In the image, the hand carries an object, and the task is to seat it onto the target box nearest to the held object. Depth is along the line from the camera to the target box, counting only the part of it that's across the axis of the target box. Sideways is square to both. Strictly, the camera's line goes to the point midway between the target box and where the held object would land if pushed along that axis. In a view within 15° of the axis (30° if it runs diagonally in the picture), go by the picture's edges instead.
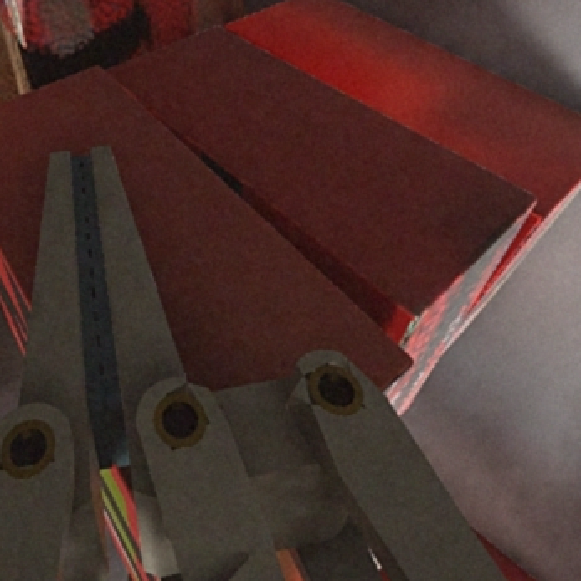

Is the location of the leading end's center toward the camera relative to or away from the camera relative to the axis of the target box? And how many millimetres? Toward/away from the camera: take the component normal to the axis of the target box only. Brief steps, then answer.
Leading end at [202, 290], target box at [205, 285]
Gap along the axis ≈ 4.7 mm
Pushed straight on, it lands at [212, 282]
Its miss has a component of 7.1 px toward the camera
Scale that way ≈ 1.21 px/mm
Offset = 7.1 / 1.21 = 5.9 mm
=> 5.9 mm toward
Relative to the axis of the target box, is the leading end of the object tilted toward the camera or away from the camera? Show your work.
Leading end at [202, 290]
10 mm back along its center line: [178, 306]
If it were straight, that would be at [179, 306]
The difference has a component of 0.6 px away from the camera
At about 1.09 px/mm, that's 0.6 / 1.09 = 0.6 mm
Its tail end leans asin(0.6 / 10) = 3° that way, so its leading end points toward the camera
=> toward
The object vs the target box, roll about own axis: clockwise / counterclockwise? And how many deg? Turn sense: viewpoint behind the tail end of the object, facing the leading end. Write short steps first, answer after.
Across its leading end, its midline runs from [110, 180] to [347, 464]
Matched to the target box, that would run from [111, 184] to [349, 461]
So it's rolled about 2° clockwise
=> 2 degrees clockwise
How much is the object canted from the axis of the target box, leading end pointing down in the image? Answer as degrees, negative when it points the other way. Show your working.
Leading end at [202, 290]
10 mm back along its center line: [178, 306]
If it were straight, that would be at [179, 306]
The difference has a component of 0.9 px up in the image
At about 3.28 px/mm, that's 0.9 / 3.28 = 0.3 mm
Its tail end leans asin(0.3 / 10) = 2° that way, so its leading end points down in the image
=> 2
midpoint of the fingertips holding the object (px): [85, 192]
